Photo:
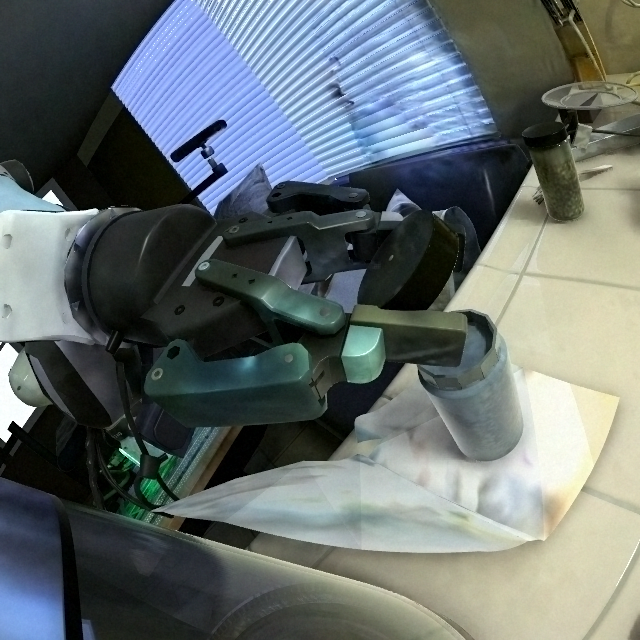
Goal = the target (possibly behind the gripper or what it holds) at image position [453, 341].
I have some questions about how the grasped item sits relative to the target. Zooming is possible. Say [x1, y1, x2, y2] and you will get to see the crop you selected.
[300, 200, 550, 450]
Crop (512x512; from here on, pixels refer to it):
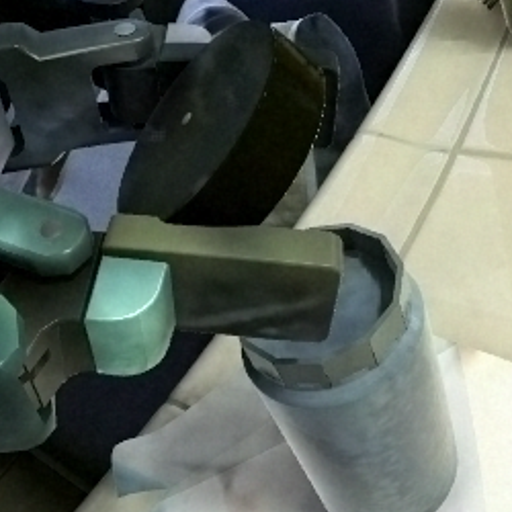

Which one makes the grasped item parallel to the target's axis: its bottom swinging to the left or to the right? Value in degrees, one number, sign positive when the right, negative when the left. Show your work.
Bottom at (240,156)
10 mm back along its center line: (197,126)
If it were straight, that would be at (217,113)
The difference has a component of 24.6 px to the left
At about 5.7 px/mm, that's 24.6 / 5.7 = 4.3 mm
Its rear end leans asin(4.3 / 10) = 25° that way, so its bottom points to the right
Answer: -25

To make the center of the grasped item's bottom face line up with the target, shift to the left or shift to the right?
Right

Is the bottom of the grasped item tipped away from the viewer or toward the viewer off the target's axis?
Toward

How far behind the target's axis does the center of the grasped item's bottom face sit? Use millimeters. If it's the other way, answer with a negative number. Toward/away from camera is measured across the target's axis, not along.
+2.8

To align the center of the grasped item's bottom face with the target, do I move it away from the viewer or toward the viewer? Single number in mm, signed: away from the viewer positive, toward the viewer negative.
-2.8
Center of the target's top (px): (314,288)
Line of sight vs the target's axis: 45°
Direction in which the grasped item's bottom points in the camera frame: [0.85, 0.48, 0.24]
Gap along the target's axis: 35.0 mm
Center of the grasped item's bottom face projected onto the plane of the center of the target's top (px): (302,284)
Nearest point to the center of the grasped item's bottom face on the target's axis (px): (254,159)
